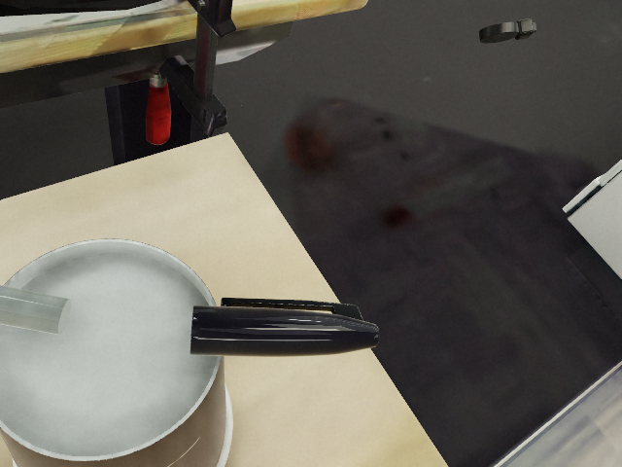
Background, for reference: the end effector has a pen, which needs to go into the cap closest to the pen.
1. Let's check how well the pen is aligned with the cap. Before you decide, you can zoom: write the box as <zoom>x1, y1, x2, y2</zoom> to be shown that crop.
<zoom>0, 147, 320, 467</zoom>
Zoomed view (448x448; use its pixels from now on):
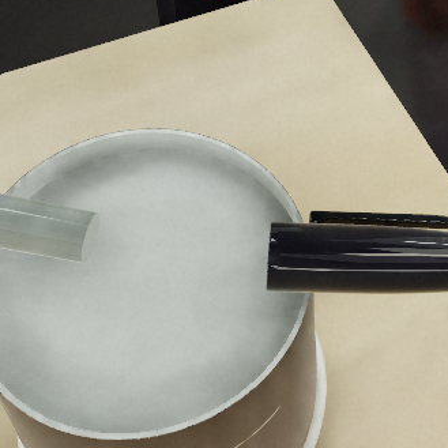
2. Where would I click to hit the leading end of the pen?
(90, 237)
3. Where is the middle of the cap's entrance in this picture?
(268, 256)
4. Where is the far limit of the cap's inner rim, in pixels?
(268, 256)
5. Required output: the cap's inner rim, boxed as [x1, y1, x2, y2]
[266, 228, 270, 284]
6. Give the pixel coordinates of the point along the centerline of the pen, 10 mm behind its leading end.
(30, 226)
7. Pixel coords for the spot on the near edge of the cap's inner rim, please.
(268, 256)
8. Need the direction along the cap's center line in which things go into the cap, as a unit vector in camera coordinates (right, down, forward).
[0.97, 0.07, 0.21]
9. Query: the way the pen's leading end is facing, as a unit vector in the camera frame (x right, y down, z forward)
[0.96, 0.22, 0.18]
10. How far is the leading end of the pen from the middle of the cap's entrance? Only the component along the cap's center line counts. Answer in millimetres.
31 mm
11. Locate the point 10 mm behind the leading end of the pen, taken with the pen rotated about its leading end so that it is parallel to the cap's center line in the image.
(28, 235)
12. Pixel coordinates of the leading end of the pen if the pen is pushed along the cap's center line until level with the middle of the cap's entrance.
(269, 243)
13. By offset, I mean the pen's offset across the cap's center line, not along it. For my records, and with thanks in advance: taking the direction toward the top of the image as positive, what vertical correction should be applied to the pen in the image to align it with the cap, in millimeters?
-2 mm
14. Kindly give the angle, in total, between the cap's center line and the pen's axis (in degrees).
9°
